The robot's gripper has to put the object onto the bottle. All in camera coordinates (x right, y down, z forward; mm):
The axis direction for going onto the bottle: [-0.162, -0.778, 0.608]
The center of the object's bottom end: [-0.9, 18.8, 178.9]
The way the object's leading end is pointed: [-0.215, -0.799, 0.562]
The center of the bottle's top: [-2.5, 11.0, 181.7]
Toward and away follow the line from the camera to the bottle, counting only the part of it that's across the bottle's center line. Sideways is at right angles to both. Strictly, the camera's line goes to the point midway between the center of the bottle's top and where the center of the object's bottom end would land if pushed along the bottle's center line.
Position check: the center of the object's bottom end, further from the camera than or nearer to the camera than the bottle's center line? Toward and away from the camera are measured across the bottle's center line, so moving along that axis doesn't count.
further
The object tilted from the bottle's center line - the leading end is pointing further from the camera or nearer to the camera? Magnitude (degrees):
nearer, 3°
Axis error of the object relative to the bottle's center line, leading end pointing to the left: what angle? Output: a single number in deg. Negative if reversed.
3
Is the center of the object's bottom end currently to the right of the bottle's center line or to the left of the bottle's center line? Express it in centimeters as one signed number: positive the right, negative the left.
0.01
